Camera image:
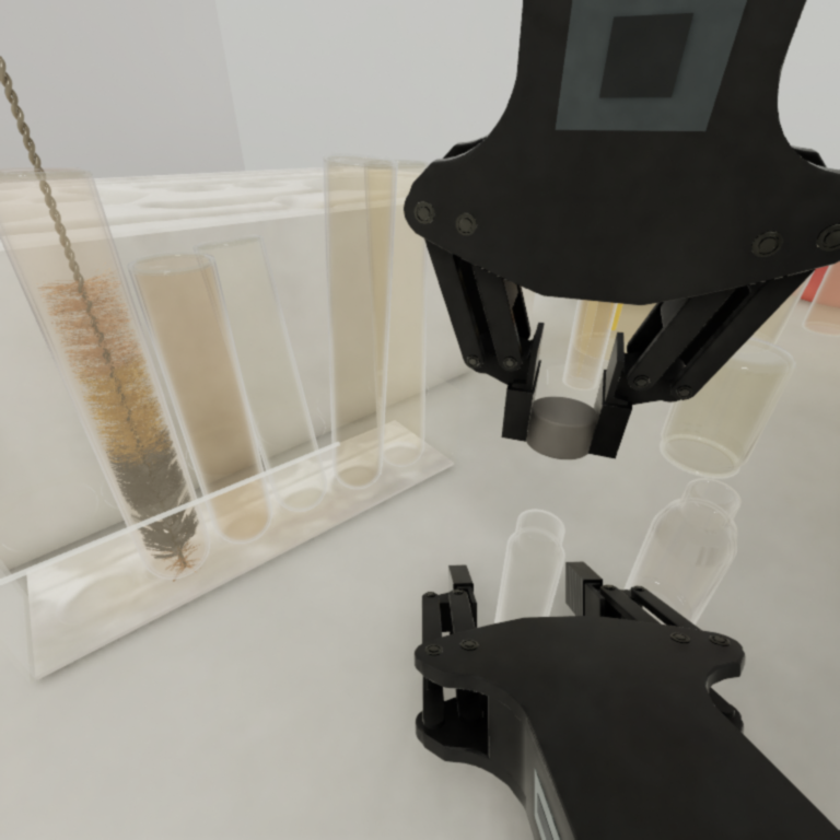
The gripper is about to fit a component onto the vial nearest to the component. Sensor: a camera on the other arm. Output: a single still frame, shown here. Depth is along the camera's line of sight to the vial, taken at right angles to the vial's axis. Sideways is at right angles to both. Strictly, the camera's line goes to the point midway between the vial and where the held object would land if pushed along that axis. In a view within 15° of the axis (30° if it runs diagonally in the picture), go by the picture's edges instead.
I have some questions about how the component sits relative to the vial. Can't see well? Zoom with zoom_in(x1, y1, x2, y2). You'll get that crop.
zoom_in(440, 360, 660, 580)
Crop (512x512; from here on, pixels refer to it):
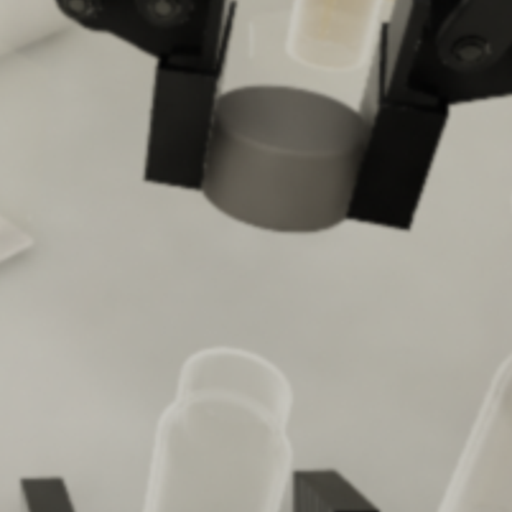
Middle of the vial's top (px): (236, 378)
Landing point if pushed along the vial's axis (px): (241, 353)
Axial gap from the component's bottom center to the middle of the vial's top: 29.6 mm
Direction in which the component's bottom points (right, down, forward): [-0.04, 0.88, 0.47]
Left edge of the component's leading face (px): (199, 179)
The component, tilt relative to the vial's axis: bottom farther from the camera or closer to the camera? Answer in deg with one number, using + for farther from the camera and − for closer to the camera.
-4.8
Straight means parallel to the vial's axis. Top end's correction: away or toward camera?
toward
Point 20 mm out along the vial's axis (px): (258, 274)
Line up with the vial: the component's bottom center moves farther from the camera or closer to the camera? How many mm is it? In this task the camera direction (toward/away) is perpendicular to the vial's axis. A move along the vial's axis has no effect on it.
Closer, 5.7 mm
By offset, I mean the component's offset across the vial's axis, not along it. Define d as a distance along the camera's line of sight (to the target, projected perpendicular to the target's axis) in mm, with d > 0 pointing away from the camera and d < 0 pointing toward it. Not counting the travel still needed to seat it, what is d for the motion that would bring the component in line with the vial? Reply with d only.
-5.7
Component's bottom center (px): (274, 194)
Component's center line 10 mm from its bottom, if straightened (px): (287, 133)
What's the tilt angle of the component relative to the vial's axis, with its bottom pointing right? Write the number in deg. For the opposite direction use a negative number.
-0.3
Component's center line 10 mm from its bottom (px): (288, 130)
